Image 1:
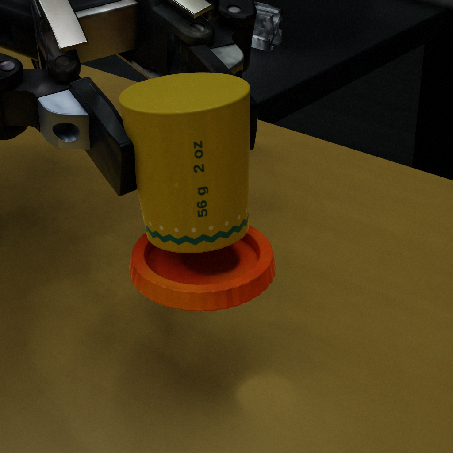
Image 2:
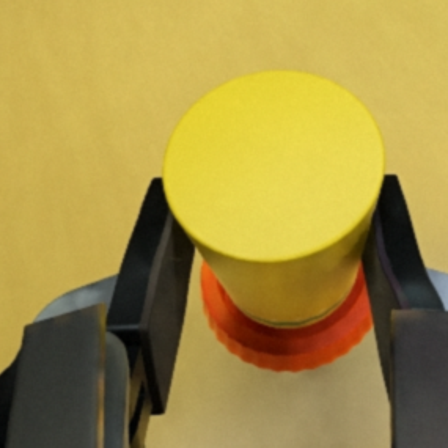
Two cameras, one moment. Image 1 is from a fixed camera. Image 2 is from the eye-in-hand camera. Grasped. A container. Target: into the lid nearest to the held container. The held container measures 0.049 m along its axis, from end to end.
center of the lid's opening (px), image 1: (202, 251)
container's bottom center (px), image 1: (197, 230)
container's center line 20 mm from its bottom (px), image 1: (192, 175)
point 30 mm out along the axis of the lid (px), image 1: (200, 173)
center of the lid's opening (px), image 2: (291, 262)
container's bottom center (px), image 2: (290, 257)
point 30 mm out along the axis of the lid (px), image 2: (282, 195)
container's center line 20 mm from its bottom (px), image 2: (284, 222)
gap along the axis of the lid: 6.9 mm
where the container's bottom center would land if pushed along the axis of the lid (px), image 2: (292, 271)
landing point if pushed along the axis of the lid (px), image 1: (198, 248)
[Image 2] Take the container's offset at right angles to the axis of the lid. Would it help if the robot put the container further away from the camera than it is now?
Yes
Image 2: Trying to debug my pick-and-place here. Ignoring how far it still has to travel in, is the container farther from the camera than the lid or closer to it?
Closer
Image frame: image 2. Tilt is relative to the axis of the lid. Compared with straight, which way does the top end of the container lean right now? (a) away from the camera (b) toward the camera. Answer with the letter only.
b
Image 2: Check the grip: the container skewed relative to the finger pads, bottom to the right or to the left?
right
